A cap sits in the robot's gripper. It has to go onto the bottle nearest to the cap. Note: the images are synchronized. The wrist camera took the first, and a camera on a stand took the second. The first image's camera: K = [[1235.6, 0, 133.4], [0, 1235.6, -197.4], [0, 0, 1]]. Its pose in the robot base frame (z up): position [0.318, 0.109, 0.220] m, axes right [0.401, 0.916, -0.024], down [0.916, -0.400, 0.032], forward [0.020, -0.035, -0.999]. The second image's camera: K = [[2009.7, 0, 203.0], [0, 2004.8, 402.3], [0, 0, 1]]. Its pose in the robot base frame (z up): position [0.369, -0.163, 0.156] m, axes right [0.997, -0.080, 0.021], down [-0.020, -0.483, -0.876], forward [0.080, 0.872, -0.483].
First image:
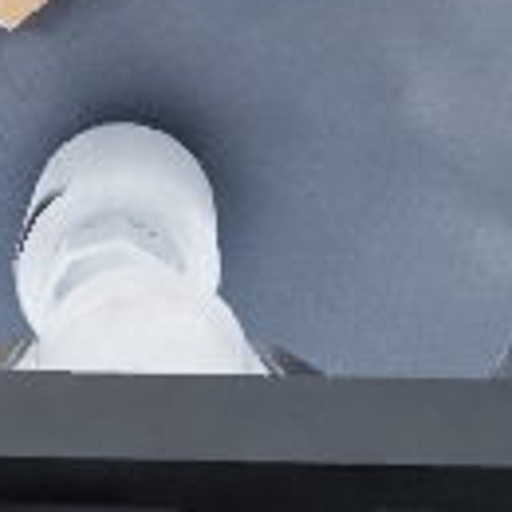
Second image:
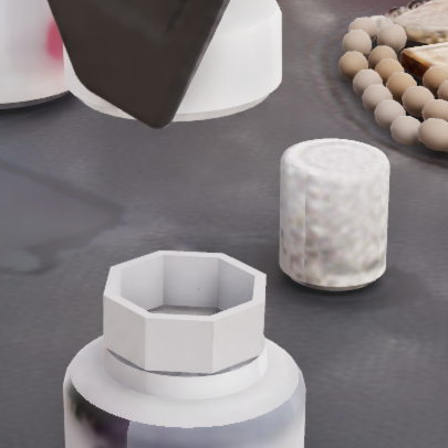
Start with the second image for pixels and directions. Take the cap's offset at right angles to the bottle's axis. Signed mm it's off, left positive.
2 mm
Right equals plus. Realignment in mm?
2 mm
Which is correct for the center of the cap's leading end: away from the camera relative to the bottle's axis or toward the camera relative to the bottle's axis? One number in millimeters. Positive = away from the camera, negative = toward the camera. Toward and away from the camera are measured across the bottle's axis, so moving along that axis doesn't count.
6
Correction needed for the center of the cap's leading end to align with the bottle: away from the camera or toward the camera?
Toward
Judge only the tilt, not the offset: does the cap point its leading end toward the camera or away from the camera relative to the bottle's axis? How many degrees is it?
1° toward
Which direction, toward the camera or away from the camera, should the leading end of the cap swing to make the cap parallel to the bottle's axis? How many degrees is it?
1° away
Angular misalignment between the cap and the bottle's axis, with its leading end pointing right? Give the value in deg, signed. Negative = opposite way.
2
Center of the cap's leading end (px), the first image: [142, 370]
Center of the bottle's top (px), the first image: [111, 312]
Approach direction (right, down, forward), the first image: [0.02, -0.03, 1.00]
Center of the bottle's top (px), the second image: [185, 284]
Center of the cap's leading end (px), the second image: [173, 89]
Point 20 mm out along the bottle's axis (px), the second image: [188, 139]
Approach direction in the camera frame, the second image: [-0.02, 0.88, 0.48]
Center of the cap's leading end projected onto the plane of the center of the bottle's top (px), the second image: [171, 265]
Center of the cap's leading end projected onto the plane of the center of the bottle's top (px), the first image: [145, 287]
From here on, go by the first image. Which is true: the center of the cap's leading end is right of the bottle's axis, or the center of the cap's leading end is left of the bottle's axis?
Right
